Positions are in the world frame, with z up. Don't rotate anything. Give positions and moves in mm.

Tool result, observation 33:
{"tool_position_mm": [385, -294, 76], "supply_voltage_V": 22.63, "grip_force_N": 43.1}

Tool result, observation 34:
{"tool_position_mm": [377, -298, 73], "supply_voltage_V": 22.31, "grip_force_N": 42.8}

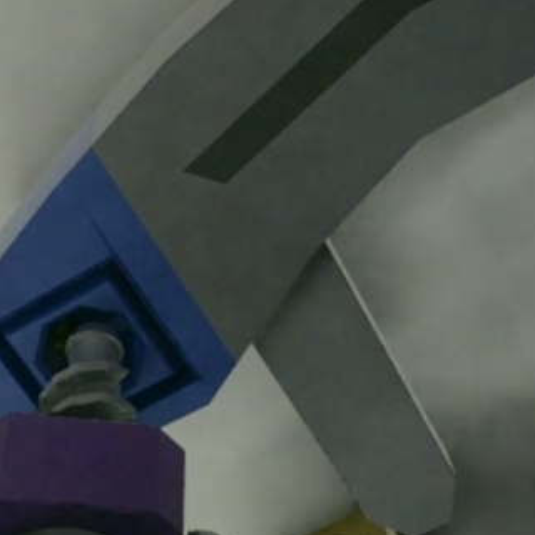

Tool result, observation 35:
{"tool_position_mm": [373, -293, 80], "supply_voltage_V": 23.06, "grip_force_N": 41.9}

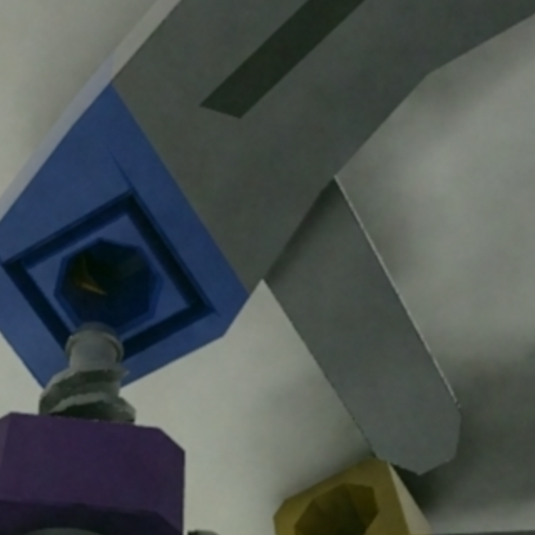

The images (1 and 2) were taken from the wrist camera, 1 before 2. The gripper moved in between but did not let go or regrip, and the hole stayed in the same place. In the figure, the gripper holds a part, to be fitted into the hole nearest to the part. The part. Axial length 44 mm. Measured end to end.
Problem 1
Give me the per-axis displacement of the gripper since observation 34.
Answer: [-4, 5, 7]

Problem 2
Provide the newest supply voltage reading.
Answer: 23.06 V
